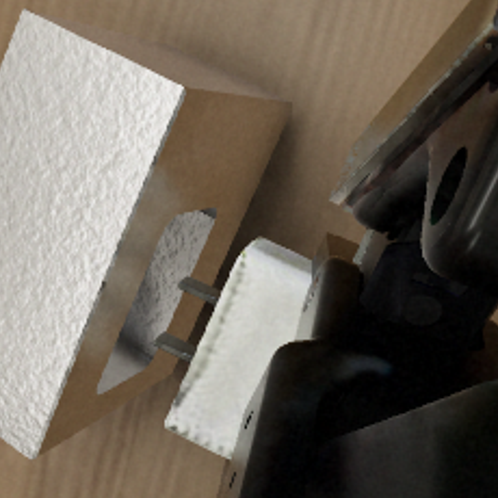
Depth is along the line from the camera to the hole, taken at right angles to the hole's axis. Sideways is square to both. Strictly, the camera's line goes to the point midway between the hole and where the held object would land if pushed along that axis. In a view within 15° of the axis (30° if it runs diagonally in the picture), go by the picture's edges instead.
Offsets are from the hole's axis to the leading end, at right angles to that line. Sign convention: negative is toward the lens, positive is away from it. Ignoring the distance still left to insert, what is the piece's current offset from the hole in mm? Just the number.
-9.9
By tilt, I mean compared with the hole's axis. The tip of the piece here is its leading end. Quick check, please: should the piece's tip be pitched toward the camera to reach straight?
No
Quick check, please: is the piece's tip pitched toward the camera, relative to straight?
Yes
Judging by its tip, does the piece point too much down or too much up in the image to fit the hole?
down
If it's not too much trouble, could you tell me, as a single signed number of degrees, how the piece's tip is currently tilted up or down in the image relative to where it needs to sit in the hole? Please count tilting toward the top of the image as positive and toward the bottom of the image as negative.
-4.3°
